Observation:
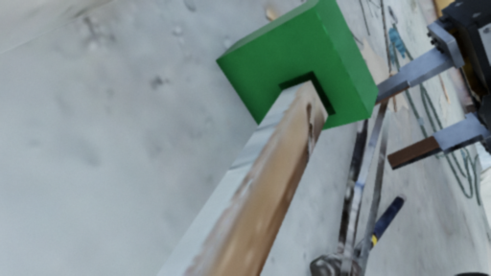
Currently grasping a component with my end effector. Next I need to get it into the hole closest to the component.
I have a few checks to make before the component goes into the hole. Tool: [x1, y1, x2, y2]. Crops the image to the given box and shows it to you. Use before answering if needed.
[220, 40, 400, 220]
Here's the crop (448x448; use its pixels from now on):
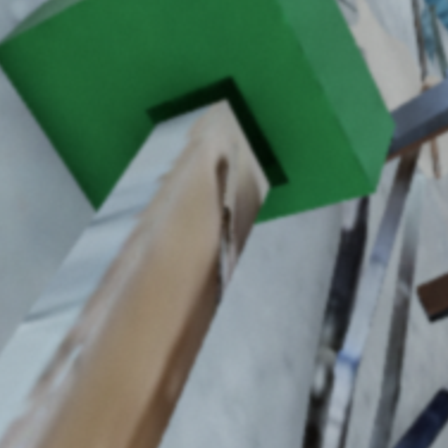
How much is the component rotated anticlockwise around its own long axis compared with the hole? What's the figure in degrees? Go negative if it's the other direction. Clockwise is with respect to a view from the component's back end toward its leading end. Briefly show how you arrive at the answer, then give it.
Across its leading end, its midline runs from (191, 110) to (235, 195)
Matched to the hole, that would run from (190, 111) to (236, 195)
So it's rolled about 2° clockwise
So: -2
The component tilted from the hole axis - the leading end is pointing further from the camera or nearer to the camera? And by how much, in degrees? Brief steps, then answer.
Leading end at (214, 154)
50 mm back along its center line: (145, 265)
If it were straight, that would be at (144, 275)
The difference has a component of 8.2 px nearer to the camera
At about 3.26 px/mm, that's 8.2 / 3.26 = 2.5 mm
Its back end leans asin(2.5 / 50) = 3° that way, so its leading end points further from the camera
So: Further, 3°
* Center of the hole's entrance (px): (216, 145)
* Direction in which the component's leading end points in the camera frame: [0.43, -0.56, 0.71]
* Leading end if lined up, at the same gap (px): (215, 148)
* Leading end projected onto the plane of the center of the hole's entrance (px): (215, 151)
